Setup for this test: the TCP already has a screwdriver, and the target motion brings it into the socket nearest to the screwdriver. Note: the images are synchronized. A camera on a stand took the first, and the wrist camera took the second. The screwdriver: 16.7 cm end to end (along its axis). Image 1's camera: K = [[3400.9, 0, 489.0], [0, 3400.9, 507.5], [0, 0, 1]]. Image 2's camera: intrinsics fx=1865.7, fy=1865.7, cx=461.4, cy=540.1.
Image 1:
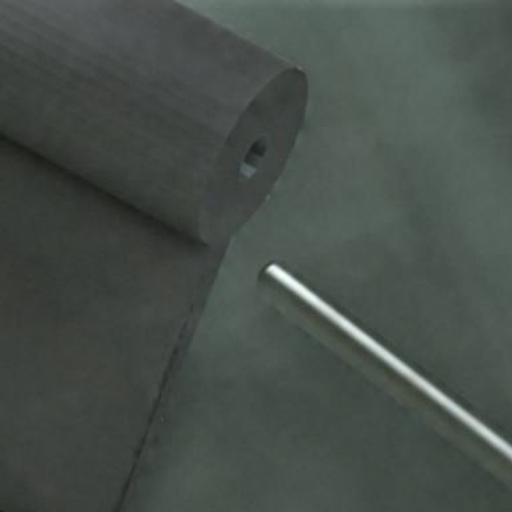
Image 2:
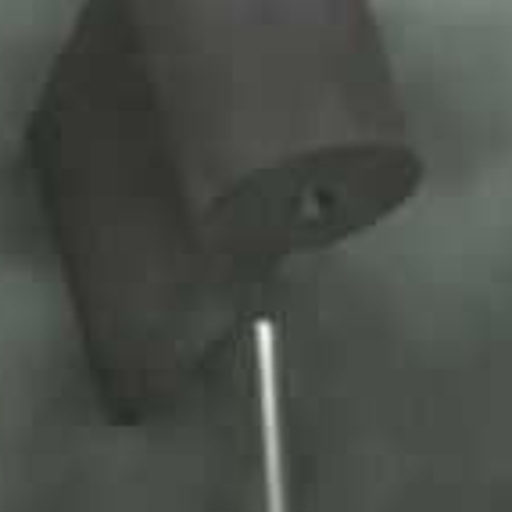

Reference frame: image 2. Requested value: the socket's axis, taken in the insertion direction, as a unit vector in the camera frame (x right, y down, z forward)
[-0.30, -0.93, 0.21]

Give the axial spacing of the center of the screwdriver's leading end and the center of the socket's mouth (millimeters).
7.1

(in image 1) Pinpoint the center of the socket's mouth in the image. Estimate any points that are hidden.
x=254, y=157

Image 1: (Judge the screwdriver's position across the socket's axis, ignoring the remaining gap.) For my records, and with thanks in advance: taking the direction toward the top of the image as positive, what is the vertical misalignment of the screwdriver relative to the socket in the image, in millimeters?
-10.7 mm

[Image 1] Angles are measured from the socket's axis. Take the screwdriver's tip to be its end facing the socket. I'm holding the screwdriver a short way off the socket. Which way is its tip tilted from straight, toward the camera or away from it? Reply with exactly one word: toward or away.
away

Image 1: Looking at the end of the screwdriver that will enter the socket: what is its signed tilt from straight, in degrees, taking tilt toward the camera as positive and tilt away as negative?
-10°

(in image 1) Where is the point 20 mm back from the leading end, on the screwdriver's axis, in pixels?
x=397, y=373

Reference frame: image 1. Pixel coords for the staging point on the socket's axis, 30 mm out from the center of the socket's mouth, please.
x=485, y=283

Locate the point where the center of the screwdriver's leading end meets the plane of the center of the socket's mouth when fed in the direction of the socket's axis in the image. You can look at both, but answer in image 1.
x=211, y=244

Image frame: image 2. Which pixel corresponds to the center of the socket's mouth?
x=310, y=203

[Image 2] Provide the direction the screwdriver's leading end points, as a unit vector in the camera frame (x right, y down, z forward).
[-0.10, -0.96, 0.28]

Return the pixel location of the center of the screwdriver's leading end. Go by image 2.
x=261, y=323

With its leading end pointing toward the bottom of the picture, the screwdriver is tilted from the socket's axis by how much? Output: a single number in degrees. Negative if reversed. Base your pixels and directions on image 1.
-7

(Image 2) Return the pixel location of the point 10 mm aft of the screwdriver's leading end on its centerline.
x=269, y=421

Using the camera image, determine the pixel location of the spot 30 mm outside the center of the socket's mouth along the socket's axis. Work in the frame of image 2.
x=406, y=503

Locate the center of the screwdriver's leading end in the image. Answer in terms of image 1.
x=265, y=274

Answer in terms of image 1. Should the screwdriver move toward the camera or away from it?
toward

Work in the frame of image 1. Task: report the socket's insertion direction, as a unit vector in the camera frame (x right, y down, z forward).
[-0.85, -0.48, 0.21]

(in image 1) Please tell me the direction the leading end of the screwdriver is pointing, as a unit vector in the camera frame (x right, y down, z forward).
[-0.74, -0.56, 0.37]

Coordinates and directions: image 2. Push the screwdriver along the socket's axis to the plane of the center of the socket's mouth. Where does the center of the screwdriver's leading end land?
x=240, y=256
